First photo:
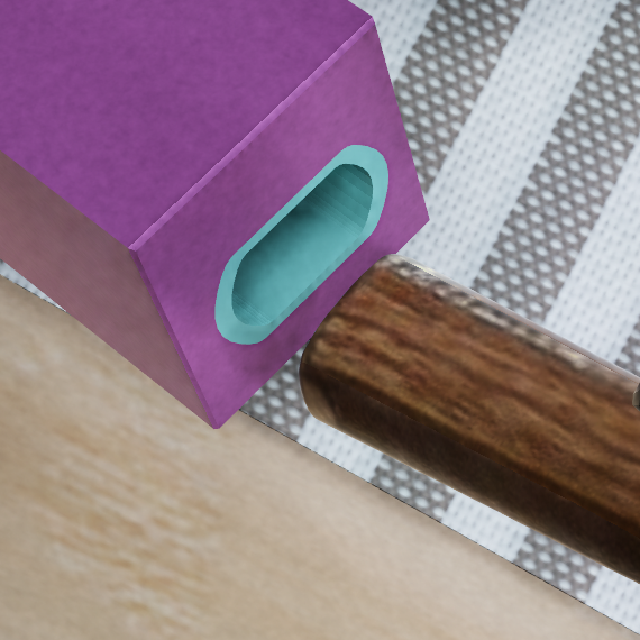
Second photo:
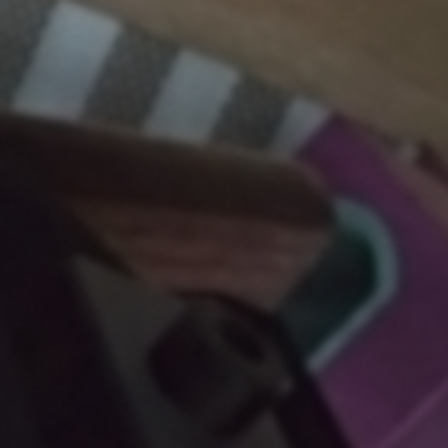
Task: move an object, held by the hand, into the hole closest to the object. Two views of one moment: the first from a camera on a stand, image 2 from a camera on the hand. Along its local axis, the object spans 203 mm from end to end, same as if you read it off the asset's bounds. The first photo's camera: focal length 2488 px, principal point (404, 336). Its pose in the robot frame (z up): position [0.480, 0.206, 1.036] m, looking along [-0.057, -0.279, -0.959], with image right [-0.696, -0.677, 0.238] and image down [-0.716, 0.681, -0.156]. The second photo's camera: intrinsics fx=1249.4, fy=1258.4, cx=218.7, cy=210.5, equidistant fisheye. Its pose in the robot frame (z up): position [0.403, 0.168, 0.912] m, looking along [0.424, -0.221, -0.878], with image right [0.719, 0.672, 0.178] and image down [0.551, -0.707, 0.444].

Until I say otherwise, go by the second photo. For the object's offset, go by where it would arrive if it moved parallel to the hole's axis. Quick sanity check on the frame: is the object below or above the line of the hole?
Above

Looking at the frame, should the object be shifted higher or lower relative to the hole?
Lower

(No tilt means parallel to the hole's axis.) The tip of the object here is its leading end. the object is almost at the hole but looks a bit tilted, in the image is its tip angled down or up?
its tip is angled up.

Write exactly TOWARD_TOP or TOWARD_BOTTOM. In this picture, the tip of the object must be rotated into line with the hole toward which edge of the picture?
TOWARD_BOTTOM

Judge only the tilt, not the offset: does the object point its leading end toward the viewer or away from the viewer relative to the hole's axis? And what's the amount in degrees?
4° away

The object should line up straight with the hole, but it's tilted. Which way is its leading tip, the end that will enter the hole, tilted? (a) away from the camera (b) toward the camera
a
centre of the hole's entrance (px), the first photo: (303, 245)
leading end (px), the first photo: (345, 328)
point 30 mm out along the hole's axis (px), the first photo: (517, 402)
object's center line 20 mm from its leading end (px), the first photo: (497, 407)
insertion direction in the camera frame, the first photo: [-0.72, -0.53, 0.45]
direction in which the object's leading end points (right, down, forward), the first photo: [-0.76, -0.39, 0.52]
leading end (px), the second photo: (275, 240)
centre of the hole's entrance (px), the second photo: (304, 294)
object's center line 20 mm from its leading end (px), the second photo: (179, 227)
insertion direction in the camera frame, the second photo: [0.52, 0.24, 0.82]
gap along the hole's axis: 8.9 mm
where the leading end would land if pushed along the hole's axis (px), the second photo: (310, 256)
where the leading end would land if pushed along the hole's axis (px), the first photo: (285, 283)

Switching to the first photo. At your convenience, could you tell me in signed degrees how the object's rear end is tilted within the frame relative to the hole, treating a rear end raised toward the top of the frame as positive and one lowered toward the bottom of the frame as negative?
+8°

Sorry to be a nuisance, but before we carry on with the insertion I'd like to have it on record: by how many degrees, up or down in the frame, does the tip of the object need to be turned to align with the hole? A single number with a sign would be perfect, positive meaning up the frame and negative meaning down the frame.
+8°
